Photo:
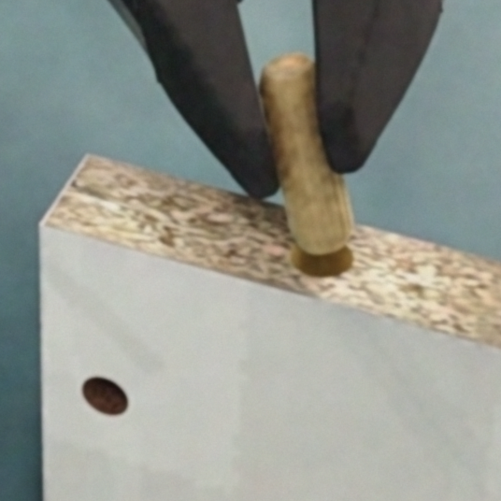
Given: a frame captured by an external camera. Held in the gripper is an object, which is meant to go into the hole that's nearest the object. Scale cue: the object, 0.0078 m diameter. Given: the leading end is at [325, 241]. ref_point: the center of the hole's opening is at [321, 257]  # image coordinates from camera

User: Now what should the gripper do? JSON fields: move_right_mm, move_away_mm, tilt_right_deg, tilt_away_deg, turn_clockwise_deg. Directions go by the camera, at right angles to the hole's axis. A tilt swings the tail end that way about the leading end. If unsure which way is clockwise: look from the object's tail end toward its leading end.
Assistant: {"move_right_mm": -0.2, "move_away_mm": 1.8, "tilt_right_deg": 15, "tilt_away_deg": -9, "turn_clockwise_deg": 0}
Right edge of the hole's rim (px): [354, 260]
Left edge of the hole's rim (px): [289, 254]
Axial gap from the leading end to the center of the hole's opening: 4 mm
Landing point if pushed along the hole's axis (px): [323, 267]
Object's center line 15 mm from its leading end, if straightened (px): [334, 146]
